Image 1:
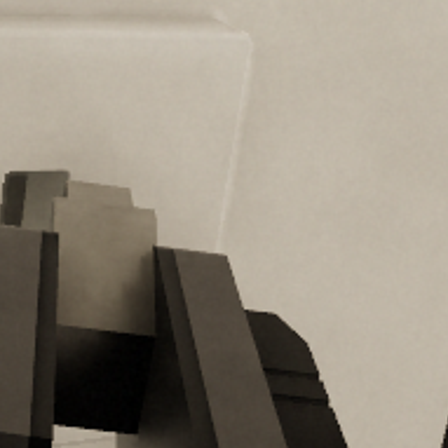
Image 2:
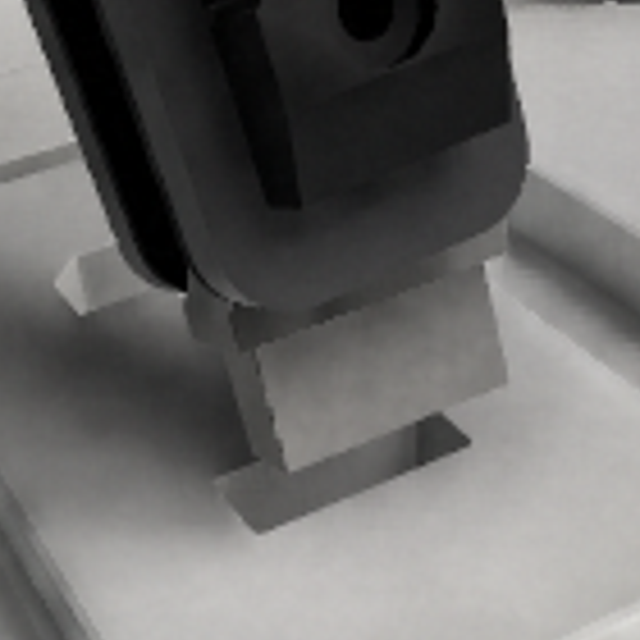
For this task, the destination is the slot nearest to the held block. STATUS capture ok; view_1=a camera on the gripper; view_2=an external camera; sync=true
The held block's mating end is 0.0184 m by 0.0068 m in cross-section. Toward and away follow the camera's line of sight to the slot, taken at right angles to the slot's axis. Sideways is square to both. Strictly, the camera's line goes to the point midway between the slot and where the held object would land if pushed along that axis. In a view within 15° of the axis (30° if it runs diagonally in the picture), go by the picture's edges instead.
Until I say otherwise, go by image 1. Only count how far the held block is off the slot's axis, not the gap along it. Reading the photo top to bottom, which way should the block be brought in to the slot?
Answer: Toward the bottom

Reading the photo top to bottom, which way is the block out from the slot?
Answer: Toward the top

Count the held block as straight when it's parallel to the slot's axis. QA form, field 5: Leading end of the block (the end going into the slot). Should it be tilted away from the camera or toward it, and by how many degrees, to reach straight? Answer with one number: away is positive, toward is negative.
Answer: -19°

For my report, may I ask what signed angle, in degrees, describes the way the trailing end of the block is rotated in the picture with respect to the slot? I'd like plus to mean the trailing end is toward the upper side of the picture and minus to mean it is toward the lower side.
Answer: -16°

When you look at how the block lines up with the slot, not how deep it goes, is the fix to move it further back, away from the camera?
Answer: No
